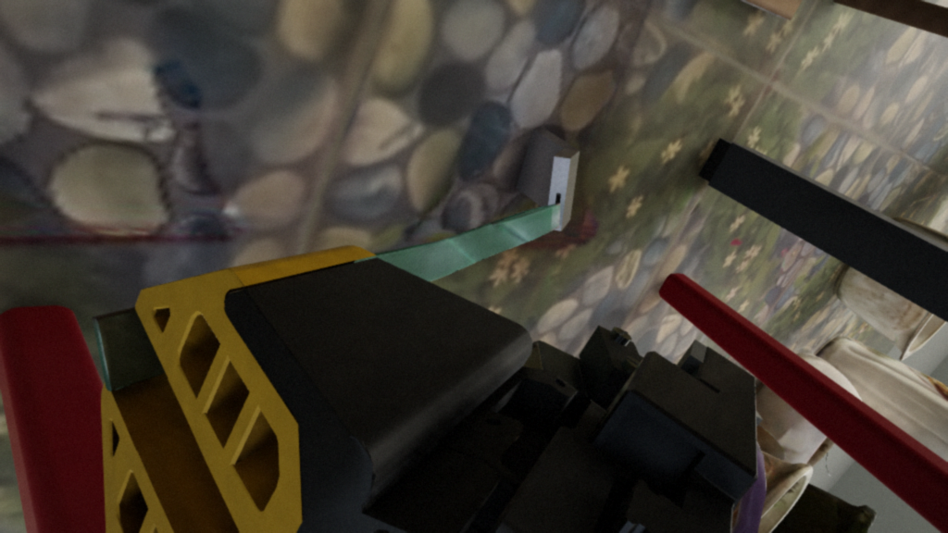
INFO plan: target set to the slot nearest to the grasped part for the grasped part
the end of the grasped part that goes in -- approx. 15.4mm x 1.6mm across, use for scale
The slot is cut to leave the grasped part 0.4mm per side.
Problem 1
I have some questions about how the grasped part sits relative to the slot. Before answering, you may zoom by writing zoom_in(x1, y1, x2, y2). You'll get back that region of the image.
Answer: zoom_in(500, 190, 600, 290)
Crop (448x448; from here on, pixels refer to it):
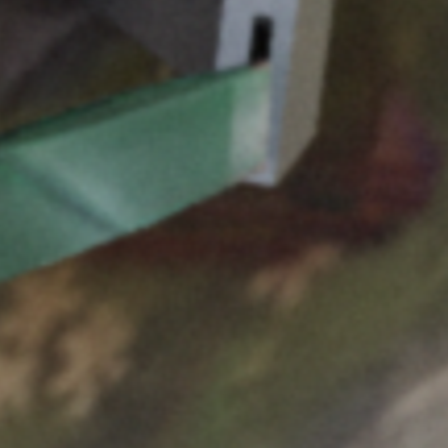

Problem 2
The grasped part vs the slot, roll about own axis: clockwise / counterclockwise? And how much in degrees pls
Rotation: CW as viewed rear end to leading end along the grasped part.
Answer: 6° counterclockwise

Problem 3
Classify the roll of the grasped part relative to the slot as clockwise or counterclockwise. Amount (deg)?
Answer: 6° counterclockwise

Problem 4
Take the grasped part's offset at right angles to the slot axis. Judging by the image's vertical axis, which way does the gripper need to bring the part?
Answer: Up

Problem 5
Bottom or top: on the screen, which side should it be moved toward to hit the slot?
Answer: top

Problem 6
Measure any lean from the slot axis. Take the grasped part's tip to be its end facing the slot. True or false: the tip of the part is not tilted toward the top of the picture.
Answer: True

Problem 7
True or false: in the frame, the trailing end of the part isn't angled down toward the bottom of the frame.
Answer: True

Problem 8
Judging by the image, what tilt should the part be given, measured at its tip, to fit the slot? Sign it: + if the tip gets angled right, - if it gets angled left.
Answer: -5°

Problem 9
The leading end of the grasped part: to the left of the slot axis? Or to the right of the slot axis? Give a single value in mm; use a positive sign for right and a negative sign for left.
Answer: 2
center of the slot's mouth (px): (255, 83)
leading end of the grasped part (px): (263, 116)
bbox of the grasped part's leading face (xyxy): [254, 59, 273, 172]
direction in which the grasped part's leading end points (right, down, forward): [0.40, -0.16, 0.90]
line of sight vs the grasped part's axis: 17°
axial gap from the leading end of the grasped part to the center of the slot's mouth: 1 mm
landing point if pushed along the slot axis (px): (265, 113)
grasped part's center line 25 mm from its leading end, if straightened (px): (223, 162)
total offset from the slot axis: 4 mm
